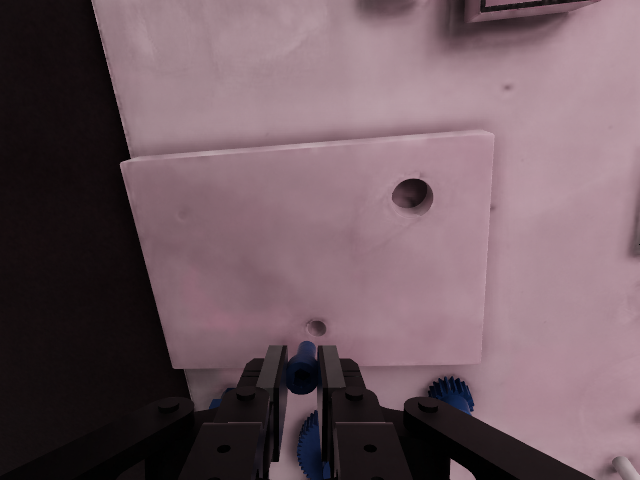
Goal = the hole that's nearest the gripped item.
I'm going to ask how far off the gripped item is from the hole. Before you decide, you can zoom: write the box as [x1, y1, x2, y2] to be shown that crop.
[220, 280, 380, 440]
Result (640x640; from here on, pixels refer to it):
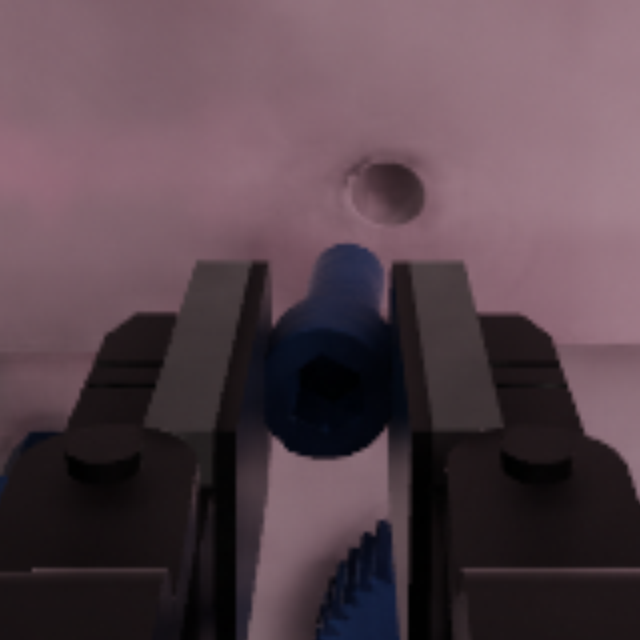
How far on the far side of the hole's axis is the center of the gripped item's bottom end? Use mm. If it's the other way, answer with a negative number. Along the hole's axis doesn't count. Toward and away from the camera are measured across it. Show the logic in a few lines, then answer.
Leading end at (348, 277), hole at (387, 195)
Gap along the axis ≈ 18.7 mm
Pushed straight in, it lands at (367, 178)
Its miss has a component of 12.8 px closer to the camera
Scale that way ≈ 7.4 px/mm
Offset = 12.8 / 7.4 = 1.7 mm
=> -1.7
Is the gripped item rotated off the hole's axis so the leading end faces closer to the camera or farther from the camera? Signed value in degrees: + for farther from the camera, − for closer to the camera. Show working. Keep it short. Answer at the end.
If it were straight, the gripped item would be seen about 37° from end-on
It's seen about 22° from end-on
Its rear end leans 37 - 22 = 15° closer to the camera, so its leading end points farther from the camera
=> +15
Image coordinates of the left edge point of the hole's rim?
(351, 188)
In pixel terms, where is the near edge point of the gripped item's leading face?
(354, 242)
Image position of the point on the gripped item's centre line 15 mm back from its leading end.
(336, 338)
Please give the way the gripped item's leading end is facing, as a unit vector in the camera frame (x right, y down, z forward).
[0.05, -0.12, 0.99]
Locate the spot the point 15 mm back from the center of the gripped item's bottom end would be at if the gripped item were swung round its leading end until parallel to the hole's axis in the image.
(329, 372)
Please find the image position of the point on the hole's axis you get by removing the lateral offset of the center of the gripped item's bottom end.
(370, 295)
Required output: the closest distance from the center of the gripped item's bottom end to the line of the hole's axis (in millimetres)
3.1
